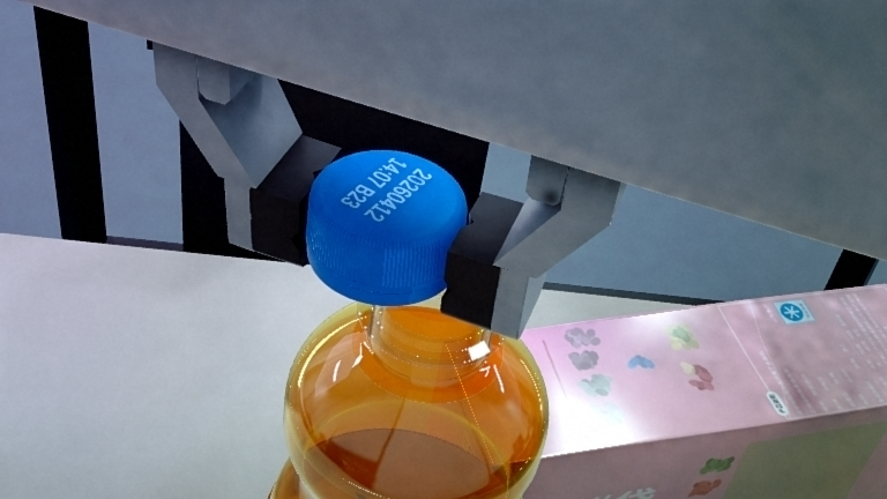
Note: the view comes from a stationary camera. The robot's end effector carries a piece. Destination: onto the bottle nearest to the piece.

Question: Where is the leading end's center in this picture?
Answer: (384,254)
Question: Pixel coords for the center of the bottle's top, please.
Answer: (436,298)
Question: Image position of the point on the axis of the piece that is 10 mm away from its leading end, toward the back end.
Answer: (388,212)
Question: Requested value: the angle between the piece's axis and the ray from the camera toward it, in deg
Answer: 48.3
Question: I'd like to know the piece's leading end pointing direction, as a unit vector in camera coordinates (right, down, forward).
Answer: [-0.11, 0.75, 0.66]
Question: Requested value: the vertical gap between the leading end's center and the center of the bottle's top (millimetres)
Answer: 21.0
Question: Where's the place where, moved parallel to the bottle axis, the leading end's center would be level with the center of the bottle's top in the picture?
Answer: (374,335)
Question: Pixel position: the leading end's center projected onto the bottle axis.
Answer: (449,219)
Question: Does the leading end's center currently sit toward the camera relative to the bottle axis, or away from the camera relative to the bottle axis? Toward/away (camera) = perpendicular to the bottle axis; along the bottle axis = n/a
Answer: toward
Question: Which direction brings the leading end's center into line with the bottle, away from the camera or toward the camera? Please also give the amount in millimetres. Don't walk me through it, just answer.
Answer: 12.8 mm away
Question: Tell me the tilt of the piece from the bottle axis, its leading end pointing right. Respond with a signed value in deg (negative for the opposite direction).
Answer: +1.2
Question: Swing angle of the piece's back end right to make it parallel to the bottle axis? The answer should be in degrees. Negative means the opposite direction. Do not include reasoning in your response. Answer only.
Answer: +1.2
